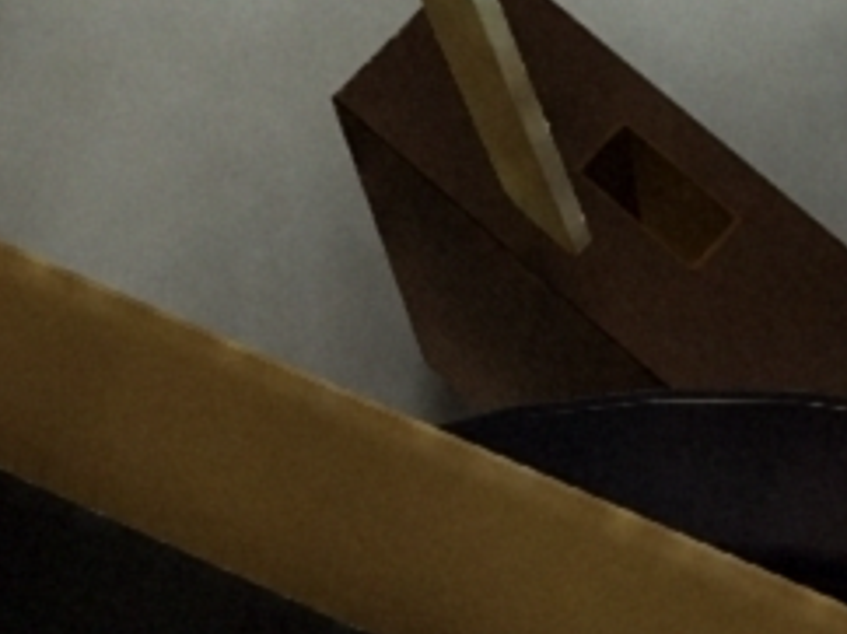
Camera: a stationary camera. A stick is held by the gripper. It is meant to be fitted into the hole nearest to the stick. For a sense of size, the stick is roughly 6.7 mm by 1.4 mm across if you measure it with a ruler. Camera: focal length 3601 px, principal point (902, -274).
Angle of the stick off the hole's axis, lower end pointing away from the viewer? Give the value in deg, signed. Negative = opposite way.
-3

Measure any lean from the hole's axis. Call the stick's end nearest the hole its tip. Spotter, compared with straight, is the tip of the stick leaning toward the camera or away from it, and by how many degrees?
Toward the camera, 3°

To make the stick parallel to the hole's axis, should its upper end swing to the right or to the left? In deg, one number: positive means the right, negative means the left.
4

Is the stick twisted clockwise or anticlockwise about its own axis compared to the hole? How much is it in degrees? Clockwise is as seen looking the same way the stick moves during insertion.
Clockwise, 3 deg

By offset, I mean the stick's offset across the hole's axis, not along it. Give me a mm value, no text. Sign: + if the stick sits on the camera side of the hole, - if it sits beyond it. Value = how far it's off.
1.5
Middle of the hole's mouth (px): (657, 194)
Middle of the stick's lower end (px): (550, 222)
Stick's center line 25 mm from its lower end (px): (484, 63)
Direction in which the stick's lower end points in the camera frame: [0.06, 0.47, 0.88]
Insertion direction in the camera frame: [-0.02, 0.44, 0.90]
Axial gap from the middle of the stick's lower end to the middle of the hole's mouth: 3.1 mm
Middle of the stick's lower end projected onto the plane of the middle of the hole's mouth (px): (554, 237)
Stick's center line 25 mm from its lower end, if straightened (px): (518, 76)
